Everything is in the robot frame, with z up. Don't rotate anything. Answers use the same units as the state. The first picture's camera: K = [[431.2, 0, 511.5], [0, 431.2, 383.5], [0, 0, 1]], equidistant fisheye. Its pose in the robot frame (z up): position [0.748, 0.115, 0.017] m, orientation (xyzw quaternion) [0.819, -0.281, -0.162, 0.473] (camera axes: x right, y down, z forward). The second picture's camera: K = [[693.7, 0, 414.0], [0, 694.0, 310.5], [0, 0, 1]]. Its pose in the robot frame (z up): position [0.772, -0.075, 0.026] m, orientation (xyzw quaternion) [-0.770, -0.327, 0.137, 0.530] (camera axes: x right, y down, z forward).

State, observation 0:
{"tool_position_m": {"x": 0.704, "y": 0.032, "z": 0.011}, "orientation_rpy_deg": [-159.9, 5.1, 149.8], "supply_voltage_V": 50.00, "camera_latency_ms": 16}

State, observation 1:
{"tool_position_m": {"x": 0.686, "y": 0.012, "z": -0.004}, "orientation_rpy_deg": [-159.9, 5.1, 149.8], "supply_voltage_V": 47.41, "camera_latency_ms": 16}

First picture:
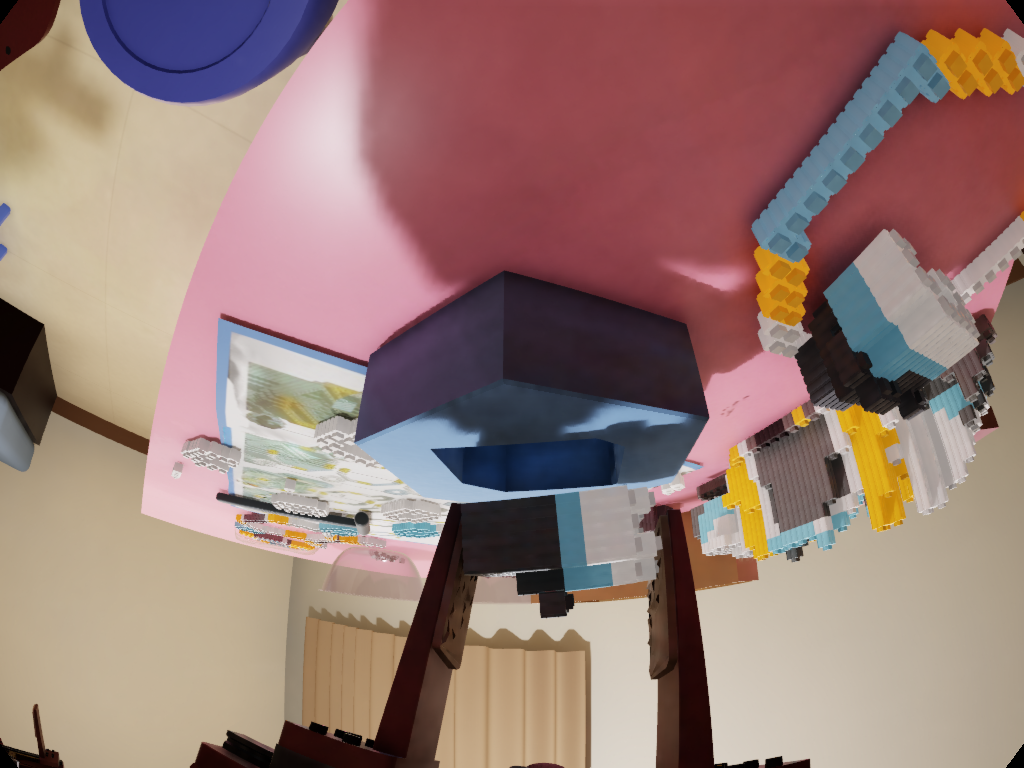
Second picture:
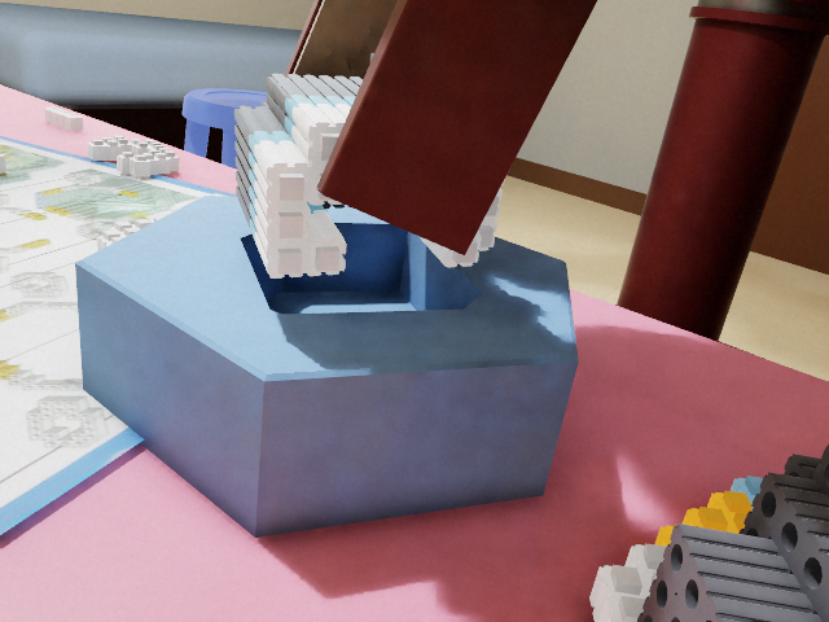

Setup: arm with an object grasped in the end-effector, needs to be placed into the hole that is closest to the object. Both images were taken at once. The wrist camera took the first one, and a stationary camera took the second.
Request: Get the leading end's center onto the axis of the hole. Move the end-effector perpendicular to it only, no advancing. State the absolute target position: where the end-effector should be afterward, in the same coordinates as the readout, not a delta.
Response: {"x": 0.681, "y": 0.018, "z": -0.004}
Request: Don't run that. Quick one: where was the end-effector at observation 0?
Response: {"x": 0.704, "y": 0.032, "z": 0.011}
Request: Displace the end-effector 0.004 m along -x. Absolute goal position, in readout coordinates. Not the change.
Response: {"x": 0.682, "y": 0.012, "z": -0.004}
